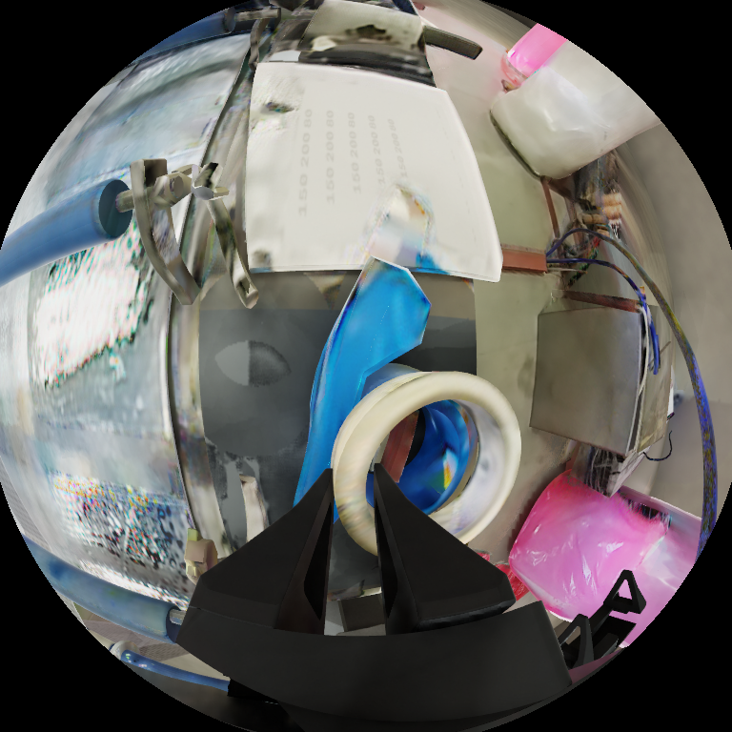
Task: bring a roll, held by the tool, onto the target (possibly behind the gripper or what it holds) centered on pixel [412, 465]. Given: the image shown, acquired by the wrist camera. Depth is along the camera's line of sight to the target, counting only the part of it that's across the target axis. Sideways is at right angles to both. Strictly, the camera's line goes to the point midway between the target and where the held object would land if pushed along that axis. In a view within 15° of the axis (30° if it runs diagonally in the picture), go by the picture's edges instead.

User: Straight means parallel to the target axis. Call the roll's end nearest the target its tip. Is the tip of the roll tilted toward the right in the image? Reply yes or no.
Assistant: no

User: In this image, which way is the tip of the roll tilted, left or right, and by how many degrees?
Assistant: Left, 4 degrees

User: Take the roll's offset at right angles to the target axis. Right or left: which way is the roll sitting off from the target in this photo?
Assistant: right

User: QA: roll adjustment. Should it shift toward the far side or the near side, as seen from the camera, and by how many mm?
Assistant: Far side, 7.0 mm

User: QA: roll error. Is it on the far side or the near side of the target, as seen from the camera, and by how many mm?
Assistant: Near side, 7.0 mm

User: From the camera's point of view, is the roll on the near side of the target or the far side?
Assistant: The near side.
